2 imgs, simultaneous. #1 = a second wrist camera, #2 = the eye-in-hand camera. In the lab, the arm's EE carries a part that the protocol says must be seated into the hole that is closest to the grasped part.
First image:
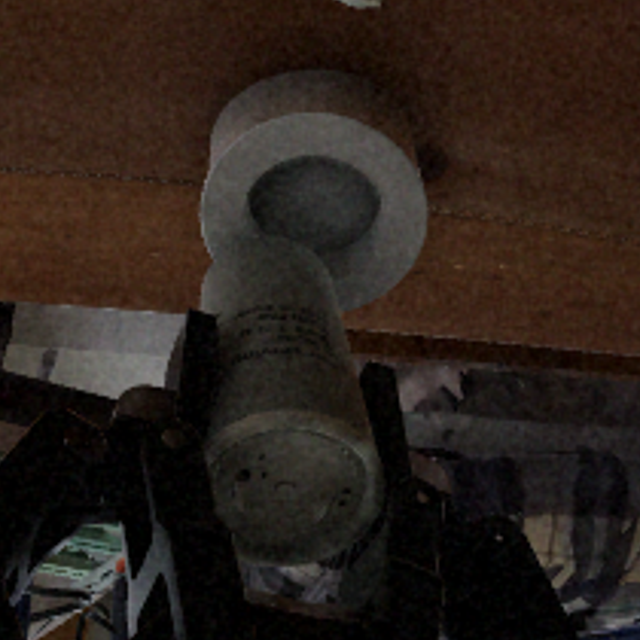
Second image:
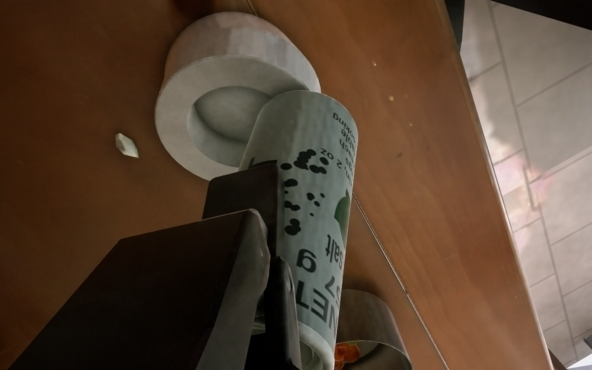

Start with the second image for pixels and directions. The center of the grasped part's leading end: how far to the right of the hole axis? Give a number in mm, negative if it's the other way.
27.2
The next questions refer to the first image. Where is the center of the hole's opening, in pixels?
(313, 221)
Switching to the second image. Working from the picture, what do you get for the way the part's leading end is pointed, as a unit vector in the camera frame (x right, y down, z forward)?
[0.16, -0.69, 0.71]
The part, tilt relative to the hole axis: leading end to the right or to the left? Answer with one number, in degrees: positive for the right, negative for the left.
9.3
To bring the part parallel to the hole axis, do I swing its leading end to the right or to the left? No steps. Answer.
left
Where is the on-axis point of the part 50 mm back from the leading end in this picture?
(284, 226)
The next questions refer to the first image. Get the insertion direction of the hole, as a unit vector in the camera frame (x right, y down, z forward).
[0.09, -0.62, 0.78]
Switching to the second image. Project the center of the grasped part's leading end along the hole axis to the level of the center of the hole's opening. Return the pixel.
(306, 125)
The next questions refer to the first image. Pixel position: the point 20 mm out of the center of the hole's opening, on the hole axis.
(313, 254)
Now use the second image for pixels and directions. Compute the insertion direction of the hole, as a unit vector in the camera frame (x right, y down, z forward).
[0.00, -0.71, 0.70]
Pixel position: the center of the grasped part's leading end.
(306, 132)
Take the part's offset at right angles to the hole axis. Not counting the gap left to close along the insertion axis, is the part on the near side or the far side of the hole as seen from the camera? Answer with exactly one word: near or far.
near
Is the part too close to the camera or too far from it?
Too close
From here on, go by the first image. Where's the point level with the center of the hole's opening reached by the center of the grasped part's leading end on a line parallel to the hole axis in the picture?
(267, 287)
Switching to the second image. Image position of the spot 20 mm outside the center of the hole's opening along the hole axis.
(235, 163)
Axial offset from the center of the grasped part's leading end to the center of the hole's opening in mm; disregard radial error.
4.6 mm
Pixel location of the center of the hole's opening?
(239, 129)
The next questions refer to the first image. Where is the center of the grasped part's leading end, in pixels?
(266, 295)
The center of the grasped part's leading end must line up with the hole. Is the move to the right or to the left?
right
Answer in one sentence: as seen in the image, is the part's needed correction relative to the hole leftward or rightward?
Its needed correction is rightward.
